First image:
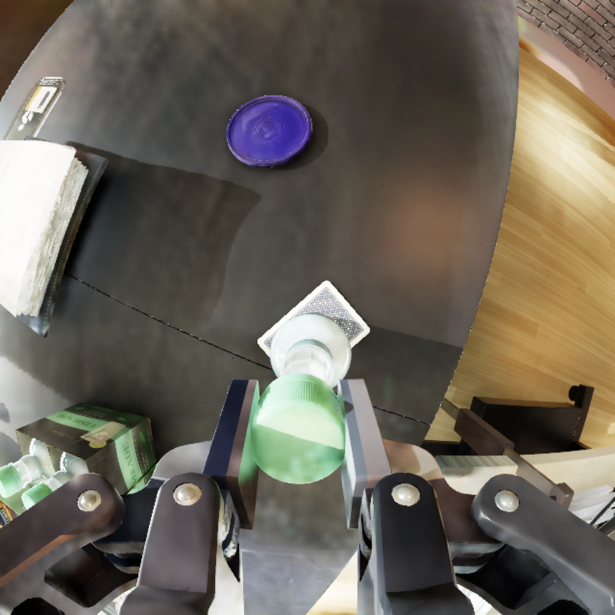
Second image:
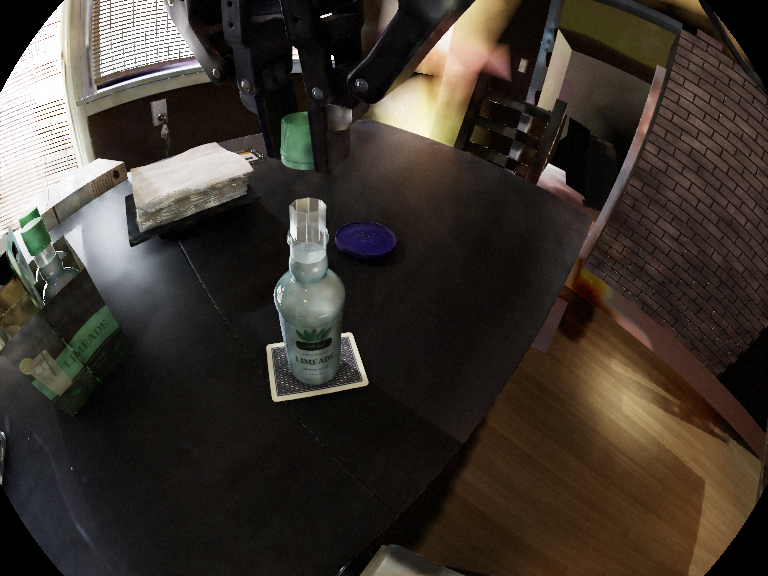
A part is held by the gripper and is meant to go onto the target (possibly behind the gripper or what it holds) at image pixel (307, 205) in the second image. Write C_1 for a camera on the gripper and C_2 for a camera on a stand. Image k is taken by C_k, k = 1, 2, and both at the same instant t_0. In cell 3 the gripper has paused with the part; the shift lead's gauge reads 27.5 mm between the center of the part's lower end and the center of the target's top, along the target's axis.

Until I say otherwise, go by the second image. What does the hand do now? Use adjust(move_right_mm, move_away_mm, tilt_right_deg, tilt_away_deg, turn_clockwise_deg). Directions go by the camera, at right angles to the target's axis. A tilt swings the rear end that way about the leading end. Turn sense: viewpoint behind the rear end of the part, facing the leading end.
adjust(1.3, 0.9, 0, 6, 0)
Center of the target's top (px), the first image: (305, 383)
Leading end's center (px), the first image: (299, 409)
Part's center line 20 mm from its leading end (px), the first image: (298, 442)
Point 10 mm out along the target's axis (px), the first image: (303, 390)
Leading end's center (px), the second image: (305, 159)
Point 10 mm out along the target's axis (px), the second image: (307, 189)
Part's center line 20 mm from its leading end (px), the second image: (307, 122)
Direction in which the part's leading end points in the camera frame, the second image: [-0.16, 0.66, 0.74]
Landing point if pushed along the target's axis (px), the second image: (305, 206)
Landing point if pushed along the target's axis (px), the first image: (303, 386)

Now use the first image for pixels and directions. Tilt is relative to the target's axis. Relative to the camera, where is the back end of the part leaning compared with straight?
Away from the camera

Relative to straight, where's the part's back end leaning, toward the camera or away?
It's leaning away from the camera.

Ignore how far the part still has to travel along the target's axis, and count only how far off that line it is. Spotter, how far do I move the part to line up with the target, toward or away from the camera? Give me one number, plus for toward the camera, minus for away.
+1.6 mm

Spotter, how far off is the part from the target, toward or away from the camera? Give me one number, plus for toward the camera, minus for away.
-1.6 mm

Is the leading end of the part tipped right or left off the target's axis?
Left

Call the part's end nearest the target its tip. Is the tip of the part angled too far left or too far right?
Too far left
